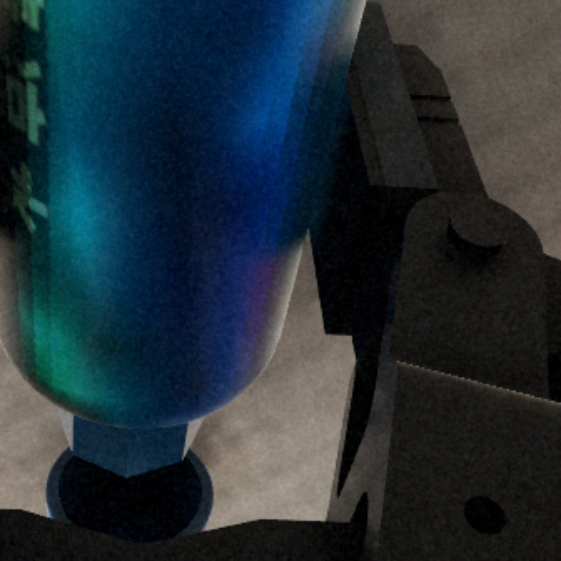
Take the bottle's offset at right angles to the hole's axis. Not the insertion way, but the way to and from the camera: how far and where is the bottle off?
2.3 mm too close to the camera
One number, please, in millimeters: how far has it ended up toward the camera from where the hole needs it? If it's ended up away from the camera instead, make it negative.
+2.3 mm
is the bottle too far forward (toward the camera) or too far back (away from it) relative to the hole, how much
too far forward, 2.3 mm
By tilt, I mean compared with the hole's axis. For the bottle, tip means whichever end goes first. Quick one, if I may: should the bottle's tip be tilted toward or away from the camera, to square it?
Toward
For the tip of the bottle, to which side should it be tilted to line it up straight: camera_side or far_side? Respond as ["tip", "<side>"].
["tip", "camera_side"]
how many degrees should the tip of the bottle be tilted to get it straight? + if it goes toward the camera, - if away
+10.5°
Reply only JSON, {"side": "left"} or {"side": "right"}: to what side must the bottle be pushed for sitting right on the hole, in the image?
{"side": "right"}
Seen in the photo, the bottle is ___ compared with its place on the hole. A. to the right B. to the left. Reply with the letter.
B
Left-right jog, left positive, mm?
-1.0 mm
